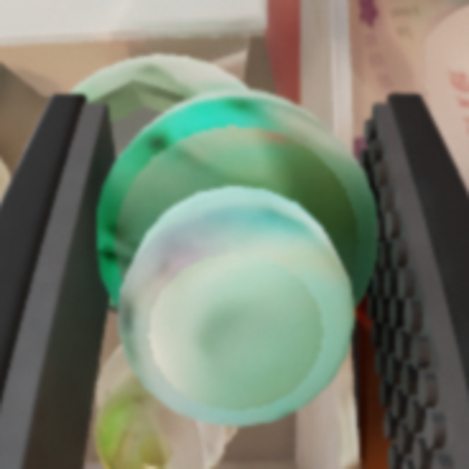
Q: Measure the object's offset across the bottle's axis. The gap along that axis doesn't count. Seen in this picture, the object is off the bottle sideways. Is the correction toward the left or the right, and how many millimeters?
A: Toward the left, 14.2 mm
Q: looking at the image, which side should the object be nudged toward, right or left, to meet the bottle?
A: left
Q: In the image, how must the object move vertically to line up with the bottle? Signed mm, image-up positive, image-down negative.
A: +5.8 mm
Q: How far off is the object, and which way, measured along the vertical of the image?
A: 5.8 mm toward the bottom
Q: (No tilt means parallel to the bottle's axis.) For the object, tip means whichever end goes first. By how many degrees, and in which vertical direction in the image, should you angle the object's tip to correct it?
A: 15° down
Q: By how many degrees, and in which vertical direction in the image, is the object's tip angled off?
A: 15° up
